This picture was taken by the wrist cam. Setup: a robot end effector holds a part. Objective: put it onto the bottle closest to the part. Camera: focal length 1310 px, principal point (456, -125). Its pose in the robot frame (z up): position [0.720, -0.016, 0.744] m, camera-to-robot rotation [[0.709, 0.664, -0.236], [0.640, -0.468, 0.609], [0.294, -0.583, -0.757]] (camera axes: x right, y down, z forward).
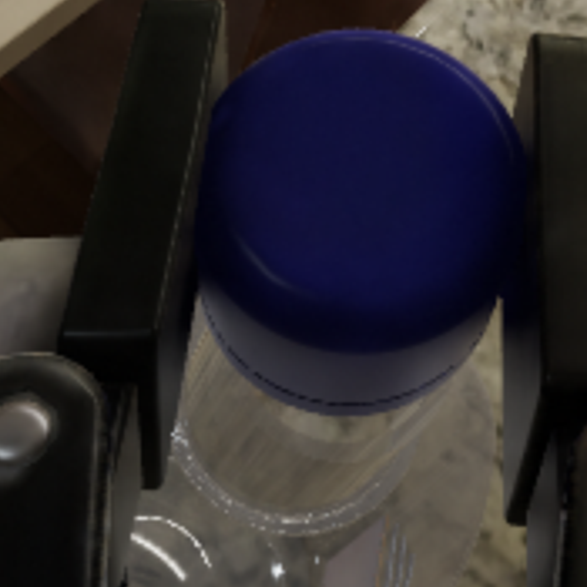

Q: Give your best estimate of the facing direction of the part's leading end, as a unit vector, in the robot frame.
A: [0.14, 0.12, -0.98]

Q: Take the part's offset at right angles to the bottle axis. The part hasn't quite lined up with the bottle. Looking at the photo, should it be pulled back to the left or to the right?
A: It should be pulled back to the right.

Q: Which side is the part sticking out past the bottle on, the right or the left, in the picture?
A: left

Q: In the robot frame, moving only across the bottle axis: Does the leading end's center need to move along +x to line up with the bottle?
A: yes

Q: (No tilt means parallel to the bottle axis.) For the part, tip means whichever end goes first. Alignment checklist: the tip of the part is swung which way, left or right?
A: right

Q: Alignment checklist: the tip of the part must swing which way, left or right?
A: left

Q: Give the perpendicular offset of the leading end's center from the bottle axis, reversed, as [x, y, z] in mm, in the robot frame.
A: [3.7, -2.2, 0.0]

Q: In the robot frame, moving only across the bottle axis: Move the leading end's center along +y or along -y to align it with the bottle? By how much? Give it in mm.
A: 2 mm -y

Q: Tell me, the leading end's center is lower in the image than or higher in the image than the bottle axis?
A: higher

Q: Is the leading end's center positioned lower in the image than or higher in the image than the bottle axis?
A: higher

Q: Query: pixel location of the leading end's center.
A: (349, 261)

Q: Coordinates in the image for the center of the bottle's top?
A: (341, 330)

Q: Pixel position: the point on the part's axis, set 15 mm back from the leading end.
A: (359, 198)

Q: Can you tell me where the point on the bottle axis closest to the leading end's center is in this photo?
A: (360, 304)

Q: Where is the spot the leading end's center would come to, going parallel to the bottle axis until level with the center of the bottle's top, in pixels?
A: (331, 289)

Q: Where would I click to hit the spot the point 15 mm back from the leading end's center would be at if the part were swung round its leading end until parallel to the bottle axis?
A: (388, 201)

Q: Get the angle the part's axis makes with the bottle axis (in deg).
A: 10
